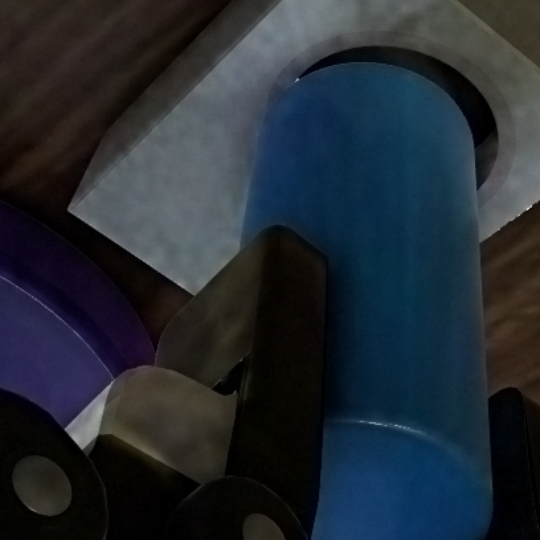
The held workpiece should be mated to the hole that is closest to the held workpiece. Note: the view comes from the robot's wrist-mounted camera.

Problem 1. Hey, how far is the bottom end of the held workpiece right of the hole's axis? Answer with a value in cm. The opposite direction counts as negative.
-0.27

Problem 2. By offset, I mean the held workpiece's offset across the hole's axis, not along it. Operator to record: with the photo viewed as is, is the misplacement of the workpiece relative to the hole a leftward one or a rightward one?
Leftward

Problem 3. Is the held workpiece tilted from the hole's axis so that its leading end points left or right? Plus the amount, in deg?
Left, 7°

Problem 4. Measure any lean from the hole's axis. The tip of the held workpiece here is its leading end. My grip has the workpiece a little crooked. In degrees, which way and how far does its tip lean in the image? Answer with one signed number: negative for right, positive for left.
7°

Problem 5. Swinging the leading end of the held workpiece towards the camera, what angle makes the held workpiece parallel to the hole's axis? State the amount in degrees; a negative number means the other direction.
+4
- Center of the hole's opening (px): (388, 136)
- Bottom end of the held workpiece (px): (365, 149)
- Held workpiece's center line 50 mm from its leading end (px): (349, 437)
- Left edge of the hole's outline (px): (282, 110)
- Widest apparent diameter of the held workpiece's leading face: 217 px
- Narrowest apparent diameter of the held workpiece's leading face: 172 px
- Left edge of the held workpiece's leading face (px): (258, 131)
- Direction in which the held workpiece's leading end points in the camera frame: [0.04, -0.61, 0.79]
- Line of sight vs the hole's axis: 40°
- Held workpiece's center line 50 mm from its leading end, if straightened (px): (290, 445)
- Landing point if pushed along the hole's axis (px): (369, 131)
